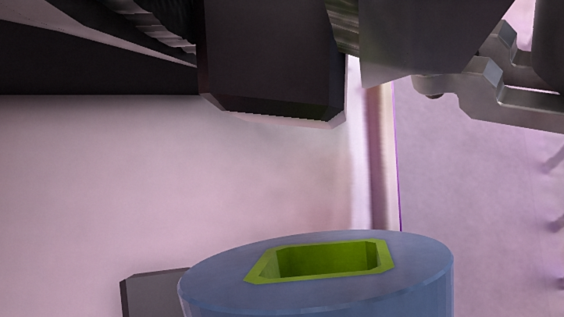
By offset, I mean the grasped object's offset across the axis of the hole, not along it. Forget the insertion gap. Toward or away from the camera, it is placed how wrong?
Too much toward the camera
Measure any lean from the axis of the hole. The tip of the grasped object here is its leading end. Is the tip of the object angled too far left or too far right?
Too far left
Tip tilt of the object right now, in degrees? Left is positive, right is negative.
+8°
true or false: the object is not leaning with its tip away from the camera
true
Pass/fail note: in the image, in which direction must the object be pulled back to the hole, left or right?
Right
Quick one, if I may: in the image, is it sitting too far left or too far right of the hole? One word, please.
left
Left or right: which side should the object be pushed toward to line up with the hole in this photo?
right
